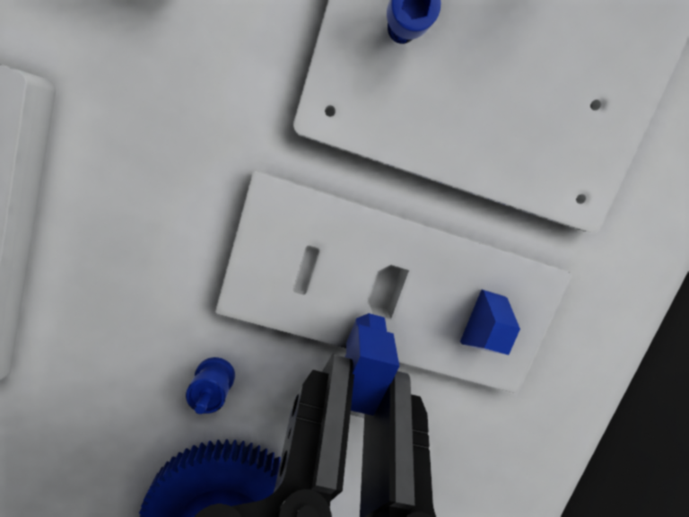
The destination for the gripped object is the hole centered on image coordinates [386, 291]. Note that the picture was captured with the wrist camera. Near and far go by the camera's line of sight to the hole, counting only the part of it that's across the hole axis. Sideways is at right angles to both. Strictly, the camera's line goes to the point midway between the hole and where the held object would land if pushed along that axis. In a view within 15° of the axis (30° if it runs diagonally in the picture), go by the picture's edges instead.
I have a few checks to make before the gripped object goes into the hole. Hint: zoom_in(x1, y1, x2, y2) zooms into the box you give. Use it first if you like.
zoom_in(230, 200, 460, 430)
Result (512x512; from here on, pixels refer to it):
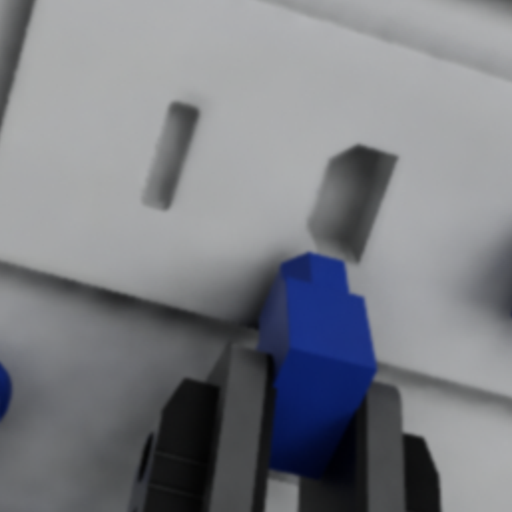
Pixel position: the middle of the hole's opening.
(347, 202)
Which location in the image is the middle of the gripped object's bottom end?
(297, 298)
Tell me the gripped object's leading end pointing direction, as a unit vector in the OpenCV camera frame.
[-0.01, -0.45, 0.89]
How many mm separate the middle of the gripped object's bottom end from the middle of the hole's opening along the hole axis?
2.6 mm
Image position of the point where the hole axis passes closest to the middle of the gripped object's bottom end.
(350, 208)
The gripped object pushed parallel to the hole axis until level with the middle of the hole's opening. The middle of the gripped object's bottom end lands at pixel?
(295, 291)
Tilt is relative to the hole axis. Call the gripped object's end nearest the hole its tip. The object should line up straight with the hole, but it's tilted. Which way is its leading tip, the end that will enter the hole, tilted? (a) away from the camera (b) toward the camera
b
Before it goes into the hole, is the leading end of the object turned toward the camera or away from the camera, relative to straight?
toward
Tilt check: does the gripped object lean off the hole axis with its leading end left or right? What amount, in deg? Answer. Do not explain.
Right, 8 deg
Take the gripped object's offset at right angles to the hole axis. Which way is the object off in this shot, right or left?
It's off to the left.
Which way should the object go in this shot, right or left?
It should go right.
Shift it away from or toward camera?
Toward
